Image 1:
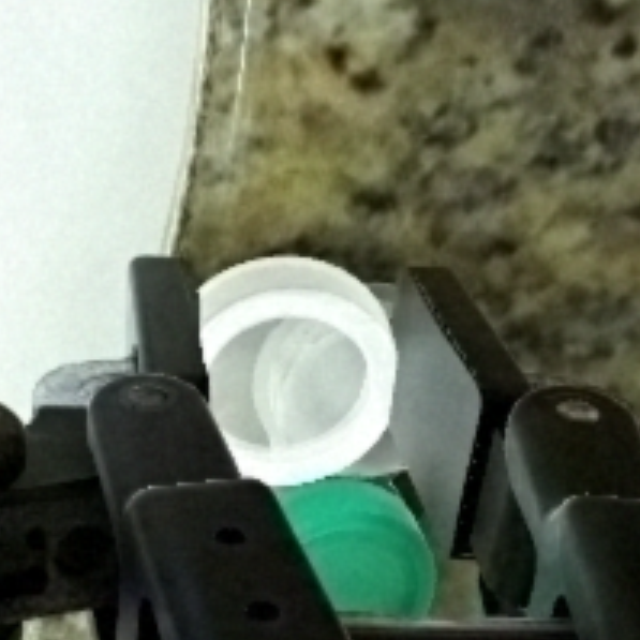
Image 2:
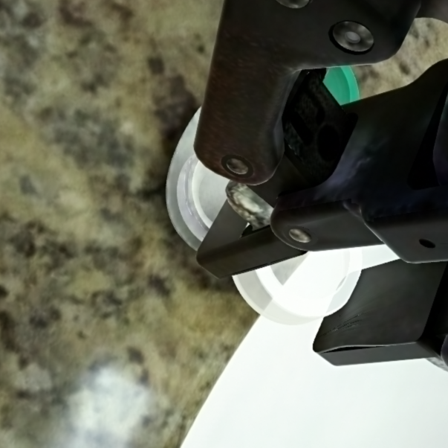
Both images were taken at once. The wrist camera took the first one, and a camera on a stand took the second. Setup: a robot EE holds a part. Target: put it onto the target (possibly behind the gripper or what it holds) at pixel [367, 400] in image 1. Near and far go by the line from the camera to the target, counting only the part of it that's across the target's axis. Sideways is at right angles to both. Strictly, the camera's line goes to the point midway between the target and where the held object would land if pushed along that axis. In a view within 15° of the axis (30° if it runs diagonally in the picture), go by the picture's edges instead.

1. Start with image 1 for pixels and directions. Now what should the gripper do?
Shift the part 9.7 mm to the right and 15.3 mm further from the camera. Then slide it straight on.
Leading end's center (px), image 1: [276, 361]
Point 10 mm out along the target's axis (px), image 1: [382, 434]
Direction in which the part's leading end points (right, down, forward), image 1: [0.02, -0.43, 0.90]
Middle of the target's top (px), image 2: [238, 192]
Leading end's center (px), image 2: [287, 256]
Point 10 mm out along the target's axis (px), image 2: [260, 182]
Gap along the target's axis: 7.5 mm
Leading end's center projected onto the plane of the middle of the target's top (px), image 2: [270, 261]
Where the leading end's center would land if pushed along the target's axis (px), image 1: [268, 338]
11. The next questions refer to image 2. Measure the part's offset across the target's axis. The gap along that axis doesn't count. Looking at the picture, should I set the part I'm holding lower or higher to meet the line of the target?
higher
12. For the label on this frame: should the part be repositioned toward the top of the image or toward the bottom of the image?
Top
